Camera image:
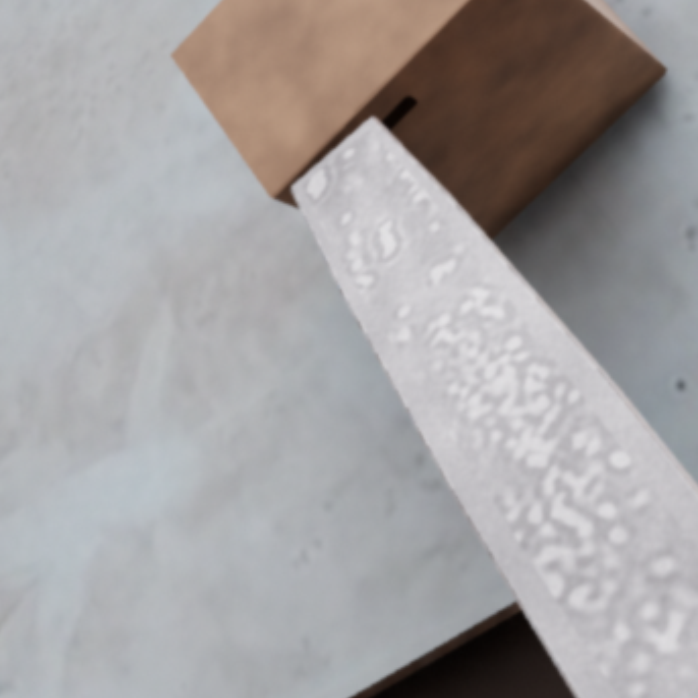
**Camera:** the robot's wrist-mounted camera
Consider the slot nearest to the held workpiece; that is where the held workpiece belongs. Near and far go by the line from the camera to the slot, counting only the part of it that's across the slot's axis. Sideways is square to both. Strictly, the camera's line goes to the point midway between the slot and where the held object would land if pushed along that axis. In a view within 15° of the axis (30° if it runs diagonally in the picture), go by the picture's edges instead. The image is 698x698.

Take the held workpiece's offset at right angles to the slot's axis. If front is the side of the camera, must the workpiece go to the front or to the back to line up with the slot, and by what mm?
To the back, 10.5 mm.

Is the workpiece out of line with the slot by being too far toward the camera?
Yes

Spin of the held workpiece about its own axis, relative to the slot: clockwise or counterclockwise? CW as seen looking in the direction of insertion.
Clockwise

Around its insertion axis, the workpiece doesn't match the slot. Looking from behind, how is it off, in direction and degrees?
Clockwise by 9°

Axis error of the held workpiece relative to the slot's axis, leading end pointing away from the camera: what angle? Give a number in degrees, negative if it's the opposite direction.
21

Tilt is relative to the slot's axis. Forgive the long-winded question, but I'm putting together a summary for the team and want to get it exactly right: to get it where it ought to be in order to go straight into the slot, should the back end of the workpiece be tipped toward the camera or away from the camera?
Away
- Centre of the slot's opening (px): (369, 142)
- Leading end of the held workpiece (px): (335, 156)
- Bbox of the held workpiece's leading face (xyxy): [287, 114, 383, 199]
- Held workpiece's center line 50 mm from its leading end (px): (451, 319)
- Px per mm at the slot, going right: 5.6
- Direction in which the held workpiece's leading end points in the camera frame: [-0.36, -0.54, 0.76]
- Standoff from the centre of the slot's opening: 4.7 mm
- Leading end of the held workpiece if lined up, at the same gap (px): (383, 160)
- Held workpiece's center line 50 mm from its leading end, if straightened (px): (494, 371)
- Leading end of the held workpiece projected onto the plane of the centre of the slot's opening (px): (321, 138)
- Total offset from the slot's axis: 12.2 mm
